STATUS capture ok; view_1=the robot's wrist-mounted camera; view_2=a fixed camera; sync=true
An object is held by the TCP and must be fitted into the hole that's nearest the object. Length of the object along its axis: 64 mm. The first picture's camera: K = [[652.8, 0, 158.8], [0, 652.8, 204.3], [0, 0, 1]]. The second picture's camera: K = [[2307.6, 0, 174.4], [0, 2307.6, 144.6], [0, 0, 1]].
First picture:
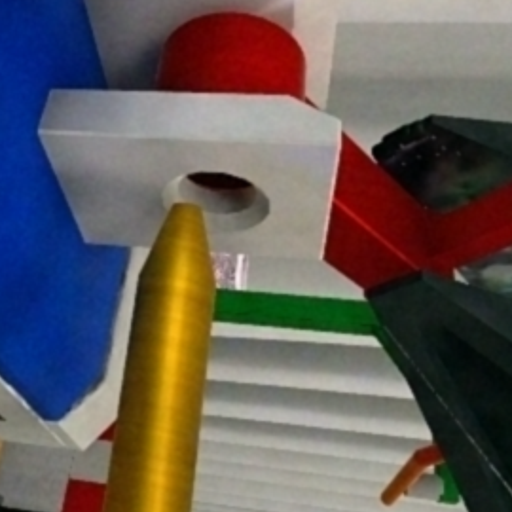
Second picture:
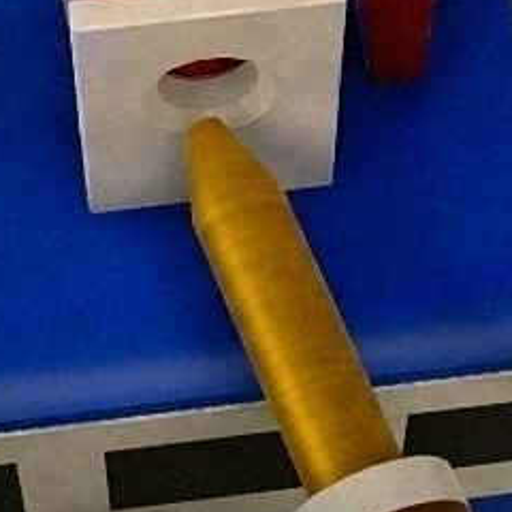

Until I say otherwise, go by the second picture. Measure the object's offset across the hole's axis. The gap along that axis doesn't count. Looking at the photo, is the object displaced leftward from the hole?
Yes

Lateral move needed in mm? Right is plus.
1.0 mm

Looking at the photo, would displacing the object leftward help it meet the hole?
No

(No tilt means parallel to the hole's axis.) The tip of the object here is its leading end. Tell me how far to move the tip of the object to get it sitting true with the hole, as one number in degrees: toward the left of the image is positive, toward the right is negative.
-13°

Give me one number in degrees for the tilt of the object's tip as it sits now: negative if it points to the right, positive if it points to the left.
+13°

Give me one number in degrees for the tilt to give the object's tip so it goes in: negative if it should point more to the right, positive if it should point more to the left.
-13°

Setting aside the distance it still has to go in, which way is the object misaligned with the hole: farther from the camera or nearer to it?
Farther

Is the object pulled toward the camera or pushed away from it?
pushed

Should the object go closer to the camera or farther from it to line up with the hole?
Closer
